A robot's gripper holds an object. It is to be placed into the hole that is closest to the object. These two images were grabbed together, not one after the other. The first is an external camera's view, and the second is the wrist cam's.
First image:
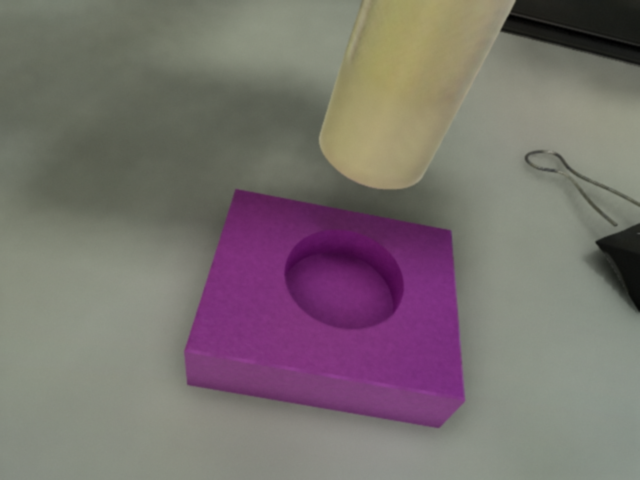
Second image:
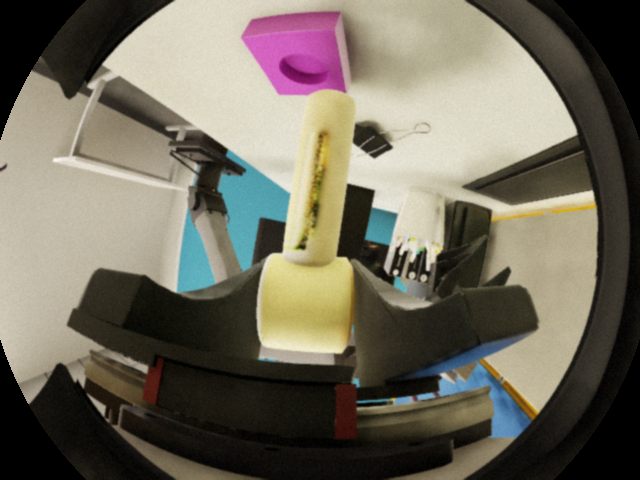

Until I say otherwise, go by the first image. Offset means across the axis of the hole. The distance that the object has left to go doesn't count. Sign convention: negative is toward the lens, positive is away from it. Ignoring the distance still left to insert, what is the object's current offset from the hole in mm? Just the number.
23.6
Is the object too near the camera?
No
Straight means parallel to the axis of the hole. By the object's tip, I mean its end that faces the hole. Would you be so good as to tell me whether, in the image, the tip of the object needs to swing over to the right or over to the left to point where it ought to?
It needs to swing 4° over to the right.
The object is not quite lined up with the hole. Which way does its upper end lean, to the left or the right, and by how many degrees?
To the right, 4°
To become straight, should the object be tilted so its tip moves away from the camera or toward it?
It should be tilted so its tip moves away from the camera.
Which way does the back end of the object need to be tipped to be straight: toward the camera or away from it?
The back end needs to be tipped toward the camera.
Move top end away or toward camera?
toward
